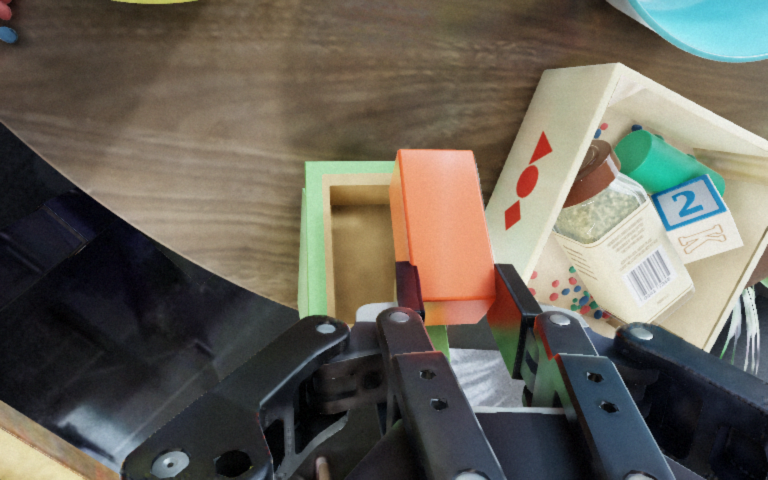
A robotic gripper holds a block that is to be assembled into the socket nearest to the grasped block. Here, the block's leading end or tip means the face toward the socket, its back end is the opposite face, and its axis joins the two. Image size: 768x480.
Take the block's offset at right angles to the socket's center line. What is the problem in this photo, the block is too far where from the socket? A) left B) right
B
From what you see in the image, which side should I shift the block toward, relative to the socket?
The left
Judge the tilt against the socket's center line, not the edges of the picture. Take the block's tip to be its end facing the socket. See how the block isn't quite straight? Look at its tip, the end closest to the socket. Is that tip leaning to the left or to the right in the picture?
Left
